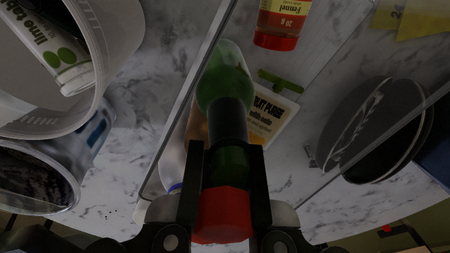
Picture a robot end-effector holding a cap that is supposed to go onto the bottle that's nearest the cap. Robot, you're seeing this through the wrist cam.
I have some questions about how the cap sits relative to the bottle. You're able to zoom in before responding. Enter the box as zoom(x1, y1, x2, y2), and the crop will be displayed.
zoom(170, 143, 280, 253)
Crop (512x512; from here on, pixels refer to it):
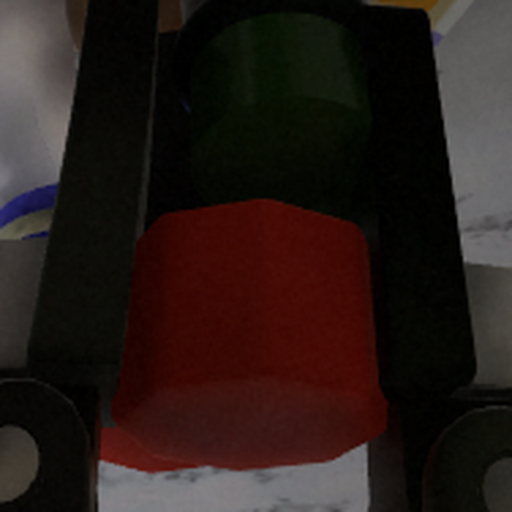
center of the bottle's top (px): (291, 168)
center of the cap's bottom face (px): (249, 264)
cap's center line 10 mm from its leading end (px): (250, 373)
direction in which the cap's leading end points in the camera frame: [-0.01, -0.68, 0.73]
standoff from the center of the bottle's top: 7 mm
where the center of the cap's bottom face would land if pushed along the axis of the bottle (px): (247, 202)
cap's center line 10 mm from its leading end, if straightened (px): (253, 366)

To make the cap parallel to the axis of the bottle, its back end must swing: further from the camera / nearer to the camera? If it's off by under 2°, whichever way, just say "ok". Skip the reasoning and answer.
nearer

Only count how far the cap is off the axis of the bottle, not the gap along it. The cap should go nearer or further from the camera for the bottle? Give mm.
Nearer, 5 mm.

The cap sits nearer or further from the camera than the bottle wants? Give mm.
Further, 5 mm.

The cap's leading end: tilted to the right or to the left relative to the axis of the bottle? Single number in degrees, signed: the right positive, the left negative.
+2
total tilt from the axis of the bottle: 8°
